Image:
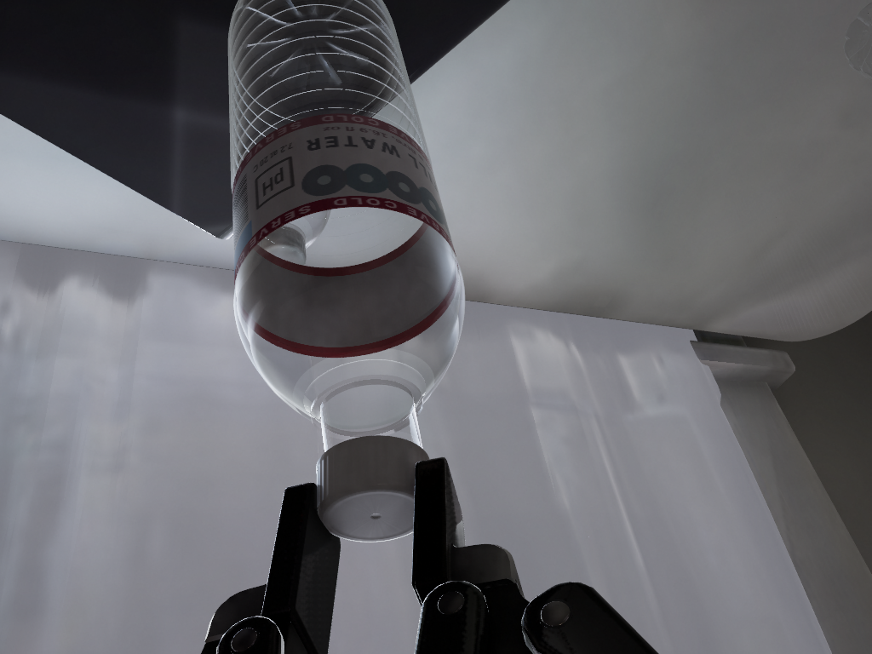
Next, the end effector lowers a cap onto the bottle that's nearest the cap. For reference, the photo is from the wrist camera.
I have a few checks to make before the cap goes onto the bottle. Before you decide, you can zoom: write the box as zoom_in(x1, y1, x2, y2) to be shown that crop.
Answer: zoom_in(250, 330, 500, 580)
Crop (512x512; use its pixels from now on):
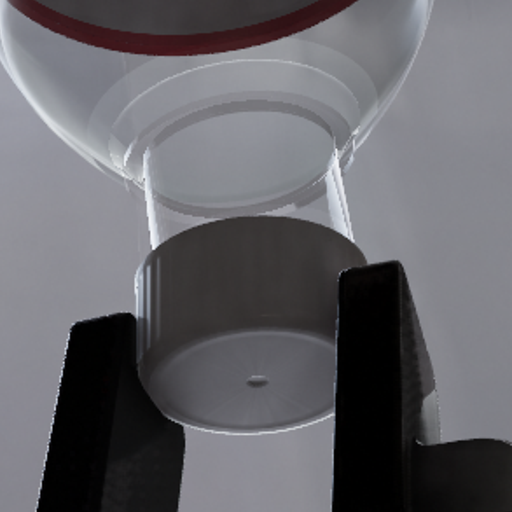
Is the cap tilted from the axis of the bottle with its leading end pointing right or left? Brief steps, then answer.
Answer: Leading end at [252, 283]
10 mm back along its center line: [256, 358]
If it were straight, that would be at [264, 360]
The difference has a component of 7.3 px left
At about 8.88 px/mm, that's 7.3 / 8.88 = 0.8 mm
Its back end leans asin(0.8 / 10) = 5° that way, so its leading end points right
Answer: right
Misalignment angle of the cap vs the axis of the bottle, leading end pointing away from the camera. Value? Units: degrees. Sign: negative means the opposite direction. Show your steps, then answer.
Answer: If it were straight, the cap would be seen about 61° from end-on
It's seen about 58° from end-on
Its back end leans 61 - 58 = 3° towards the camera, so its leading end points away from the camera
Answer: 3
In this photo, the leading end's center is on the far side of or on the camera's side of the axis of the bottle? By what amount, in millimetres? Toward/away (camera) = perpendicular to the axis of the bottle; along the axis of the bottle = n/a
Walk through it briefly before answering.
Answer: Leading end at [252, 283], bottle at [241, 168]
Gap along the axis ≈ 15.6 mm
Pushed straight on, it lands at [236, 171]
Its miss has a component of 2.8 px away from the camera
Scale that way ≈ 4.39 px/mm
Offset = 2.8 / 4.39 = 0.6 mm
Answer: 0.6 mm to the far side
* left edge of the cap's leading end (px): [135, 293]
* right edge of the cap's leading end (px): [369, 272]
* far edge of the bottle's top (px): [249, 227]
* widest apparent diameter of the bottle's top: 234 px
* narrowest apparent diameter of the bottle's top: 126 px
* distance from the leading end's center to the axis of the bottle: 0.9 mm
